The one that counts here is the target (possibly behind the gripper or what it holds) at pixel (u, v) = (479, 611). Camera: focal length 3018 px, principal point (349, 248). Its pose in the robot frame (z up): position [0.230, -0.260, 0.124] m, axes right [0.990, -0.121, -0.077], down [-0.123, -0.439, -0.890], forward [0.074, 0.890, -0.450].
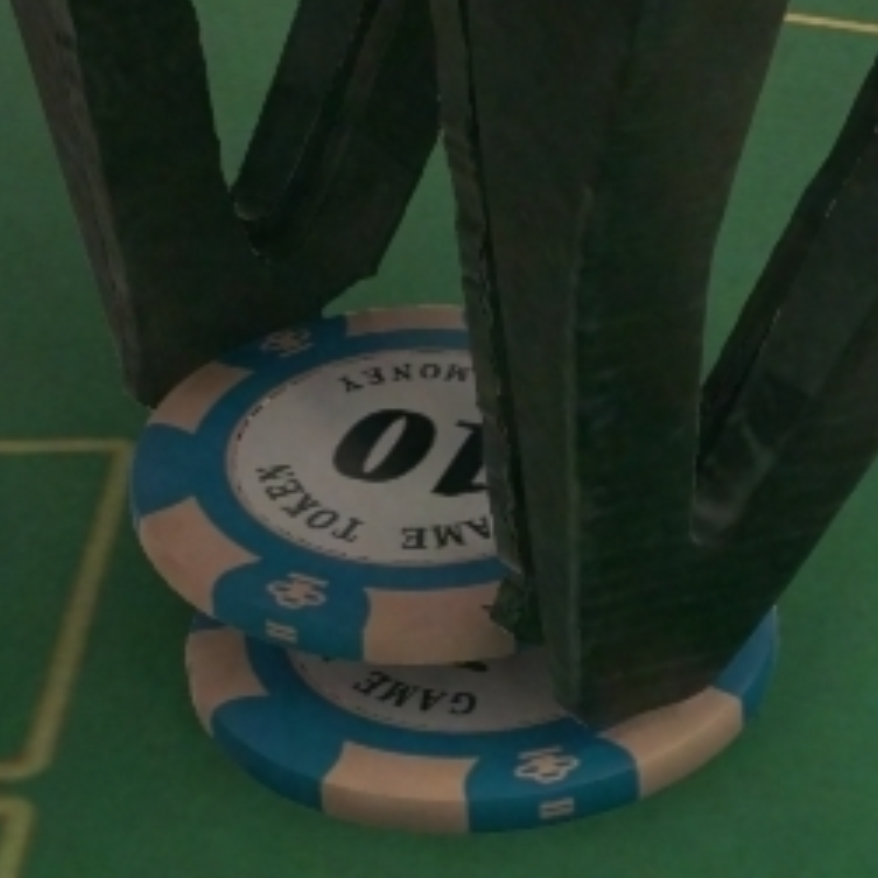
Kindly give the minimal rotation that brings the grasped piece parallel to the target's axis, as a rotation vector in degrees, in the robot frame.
[-3, -2, 0]

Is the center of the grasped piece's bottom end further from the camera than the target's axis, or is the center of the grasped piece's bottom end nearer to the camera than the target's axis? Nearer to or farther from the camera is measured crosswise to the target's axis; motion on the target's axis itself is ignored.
Further

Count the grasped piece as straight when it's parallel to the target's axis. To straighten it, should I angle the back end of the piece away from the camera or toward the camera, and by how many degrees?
Away from the camera, 3.3 degrees

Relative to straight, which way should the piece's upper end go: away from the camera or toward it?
Its upper end should go away from the camera.

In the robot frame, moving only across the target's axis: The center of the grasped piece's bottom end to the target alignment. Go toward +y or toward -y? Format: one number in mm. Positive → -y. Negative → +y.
7.8

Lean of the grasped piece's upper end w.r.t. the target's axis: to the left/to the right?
Right

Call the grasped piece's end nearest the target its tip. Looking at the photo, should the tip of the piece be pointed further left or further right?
It should be pointed further right.

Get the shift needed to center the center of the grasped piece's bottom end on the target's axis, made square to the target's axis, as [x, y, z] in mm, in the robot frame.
[2.5, -7.8, 0.0]

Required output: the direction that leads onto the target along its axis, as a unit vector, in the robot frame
[0.00, 0.00, -1.00]
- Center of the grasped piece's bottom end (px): (421, 490)
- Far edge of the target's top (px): (466, 459)
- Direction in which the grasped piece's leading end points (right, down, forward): [0.04, 0.86, 0.50]
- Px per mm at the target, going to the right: 14.9
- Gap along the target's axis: 5.3 mm
